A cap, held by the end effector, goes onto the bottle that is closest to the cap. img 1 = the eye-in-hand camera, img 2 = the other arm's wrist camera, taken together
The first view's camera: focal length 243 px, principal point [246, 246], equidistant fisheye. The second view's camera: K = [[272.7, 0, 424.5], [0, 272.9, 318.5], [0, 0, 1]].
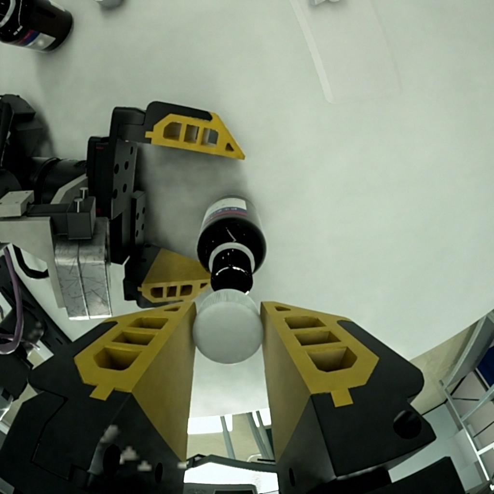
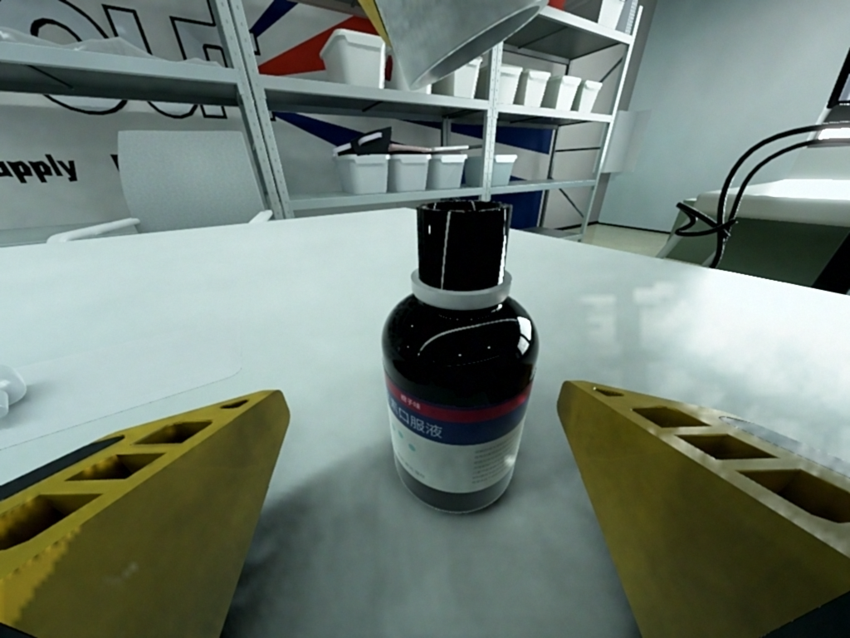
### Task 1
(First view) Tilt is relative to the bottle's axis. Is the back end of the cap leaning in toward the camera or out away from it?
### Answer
toward

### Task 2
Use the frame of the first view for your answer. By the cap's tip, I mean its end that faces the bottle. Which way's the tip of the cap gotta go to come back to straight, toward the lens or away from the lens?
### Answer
Toward

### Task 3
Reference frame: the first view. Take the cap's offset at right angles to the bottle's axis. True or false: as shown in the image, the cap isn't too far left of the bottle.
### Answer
False

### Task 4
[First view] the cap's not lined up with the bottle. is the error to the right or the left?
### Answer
to the left
